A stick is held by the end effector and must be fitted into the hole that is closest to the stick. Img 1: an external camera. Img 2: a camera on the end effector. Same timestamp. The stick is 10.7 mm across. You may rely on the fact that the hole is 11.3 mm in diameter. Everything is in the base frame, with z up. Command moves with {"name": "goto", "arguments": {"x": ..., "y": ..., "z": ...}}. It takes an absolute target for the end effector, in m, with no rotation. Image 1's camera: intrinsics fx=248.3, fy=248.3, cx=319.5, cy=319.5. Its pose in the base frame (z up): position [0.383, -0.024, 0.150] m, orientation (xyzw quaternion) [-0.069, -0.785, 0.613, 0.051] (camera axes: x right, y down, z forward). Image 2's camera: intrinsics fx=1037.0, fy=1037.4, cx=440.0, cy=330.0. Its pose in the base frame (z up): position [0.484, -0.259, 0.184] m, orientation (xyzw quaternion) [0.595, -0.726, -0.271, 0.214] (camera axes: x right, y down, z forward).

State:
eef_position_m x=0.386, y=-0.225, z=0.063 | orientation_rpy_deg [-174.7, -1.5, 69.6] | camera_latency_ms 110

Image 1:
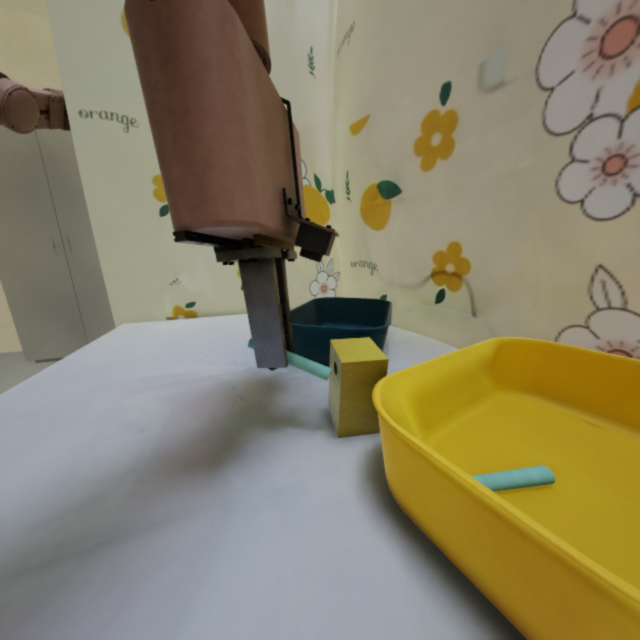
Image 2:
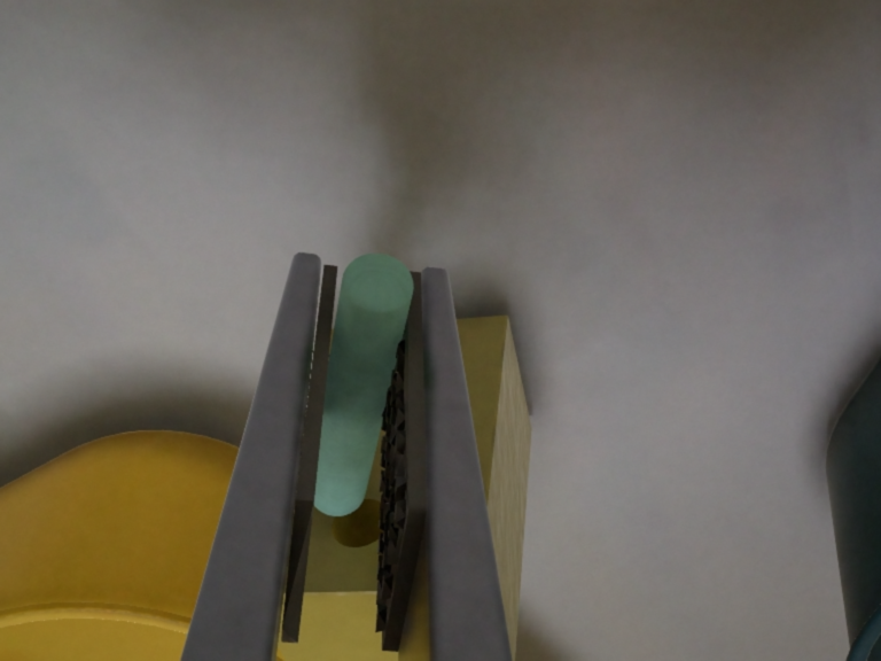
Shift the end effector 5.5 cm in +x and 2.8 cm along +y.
{"name": "goto", "arguments": {"x": 0.441, "y": -0.197, "z": 0.063}}
